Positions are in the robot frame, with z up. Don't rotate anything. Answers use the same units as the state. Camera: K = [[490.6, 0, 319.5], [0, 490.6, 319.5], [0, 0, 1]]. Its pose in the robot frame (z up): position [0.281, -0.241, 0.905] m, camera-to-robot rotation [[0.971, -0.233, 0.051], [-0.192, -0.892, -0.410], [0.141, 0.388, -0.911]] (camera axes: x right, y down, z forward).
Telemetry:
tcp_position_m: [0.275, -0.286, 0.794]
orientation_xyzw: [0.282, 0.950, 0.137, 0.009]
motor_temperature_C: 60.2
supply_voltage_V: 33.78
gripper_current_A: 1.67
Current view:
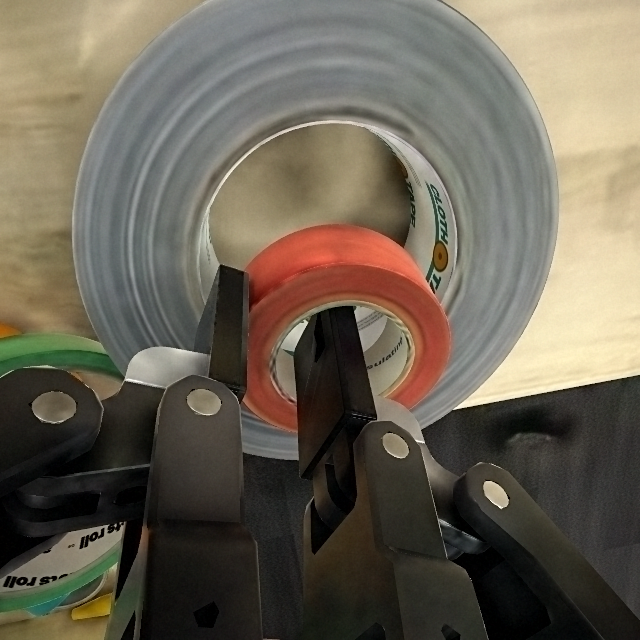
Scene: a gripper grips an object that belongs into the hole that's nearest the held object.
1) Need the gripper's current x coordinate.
0.275 m
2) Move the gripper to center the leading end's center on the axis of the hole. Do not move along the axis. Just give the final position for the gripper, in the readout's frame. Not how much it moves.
[0.280, -0.276, 0.794]
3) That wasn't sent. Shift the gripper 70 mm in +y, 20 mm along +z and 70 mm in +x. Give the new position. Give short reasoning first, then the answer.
Now at [0.275, -0.286, 0.794]
Move by [0.070, 0.070, 0.020]
x: 0.275 + 0.070 = 0.345
y: -0.286 + 0.070 = -0.216
z: 0.794 + 0.020 = 0.814
Answer: [0.345, -0.216, 0.814]
